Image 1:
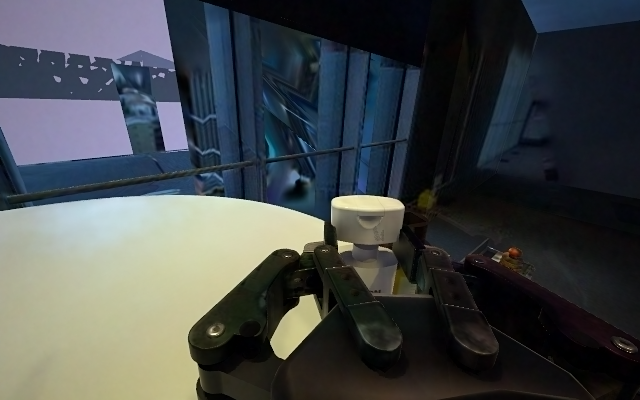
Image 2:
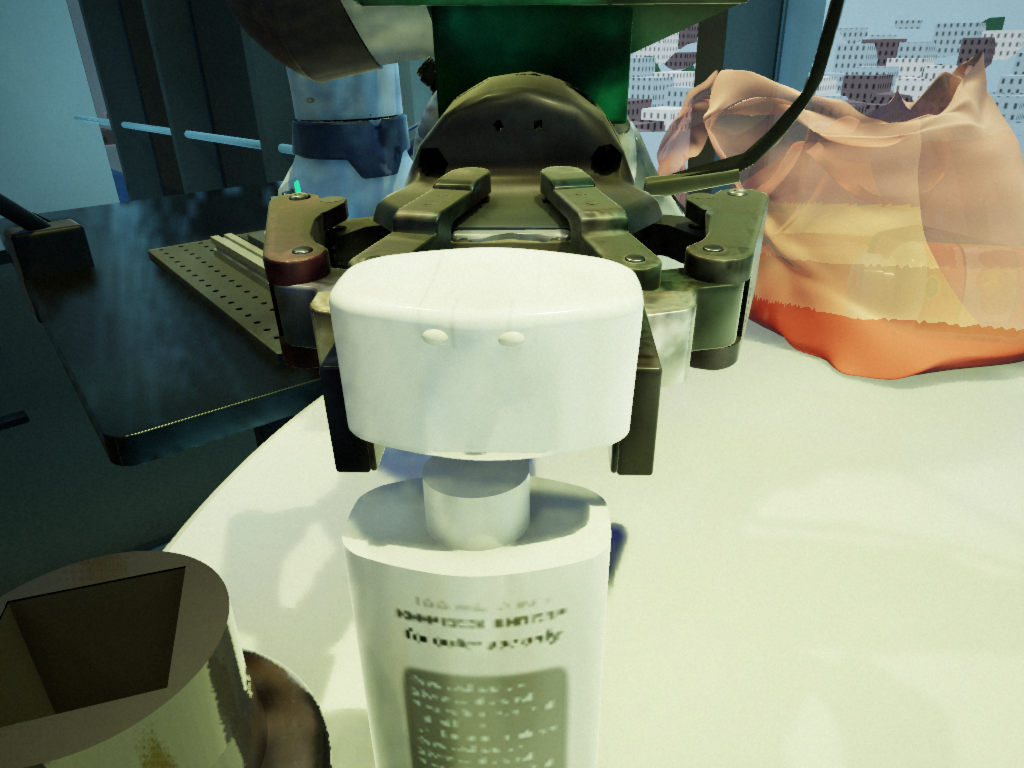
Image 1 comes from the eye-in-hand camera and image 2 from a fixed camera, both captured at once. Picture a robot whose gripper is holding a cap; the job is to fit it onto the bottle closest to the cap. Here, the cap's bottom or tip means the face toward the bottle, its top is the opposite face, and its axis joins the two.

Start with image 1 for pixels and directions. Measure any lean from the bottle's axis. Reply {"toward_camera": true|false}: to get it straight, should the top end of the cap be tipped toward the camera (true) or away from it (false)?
{"toward_camera": true}

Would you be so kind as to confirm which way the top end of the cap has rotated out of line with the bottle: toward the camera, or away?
Away

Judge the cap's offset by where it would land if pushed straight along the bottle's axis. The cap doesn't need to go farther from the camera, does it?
Yes, it does.

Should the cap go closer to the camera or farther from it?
Farther

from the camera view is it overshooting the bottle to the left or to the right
to the left

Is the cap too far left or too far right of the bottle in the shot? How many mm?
Left, 1.5 mm
